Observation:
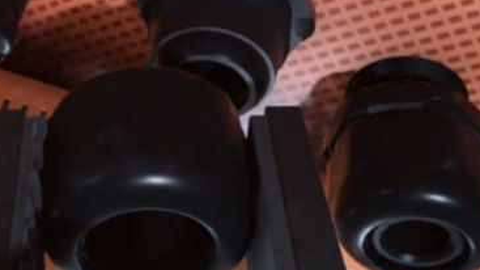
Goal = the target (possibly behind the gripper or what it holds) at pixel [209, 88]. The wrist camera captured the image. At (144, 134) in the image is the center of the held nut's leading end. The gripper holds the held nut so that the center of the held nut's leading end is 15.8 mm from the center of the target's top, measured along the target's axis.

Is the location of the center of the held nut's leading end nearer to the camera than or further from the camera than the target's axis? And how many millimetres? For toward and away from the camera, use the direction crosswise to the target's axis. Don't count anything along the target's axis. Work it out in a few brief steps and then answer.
Leading end at (144, 134), target at (209, 88)
Gap along the axis ≈ 15.8 mm
Pushed straight on, it lands at (158, 75)
Its miss has a component of 1.9 px nearer to the camera
Scale that way ≈ 3.18 px/mm
Offset = 1.9 / 3.18 = 0.6 mm
Answer: 0.6 mm nearer

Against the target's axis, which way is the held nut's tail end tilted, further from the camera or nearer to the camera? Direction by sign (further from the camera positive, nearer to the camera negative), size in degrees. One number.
-4

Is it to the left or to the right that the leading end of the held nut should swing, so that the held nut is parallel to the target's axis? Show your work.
Leading end at (144, 134)
20 mm back along its center line: (147, 221)
If it were straight, that would be at (123, 222)
The difference has a component of 23.4 px to the right
At about 5.62 px/mm, that's 23.4 / 5.62 = 4.2 mm
Its tail end leans asin(4.2 / 20) = 12° that way, so its leading end points to the left
Answer: right

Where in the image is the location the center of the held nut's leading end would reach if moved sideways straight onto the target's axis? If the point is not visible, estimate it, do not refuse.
(199, 148)
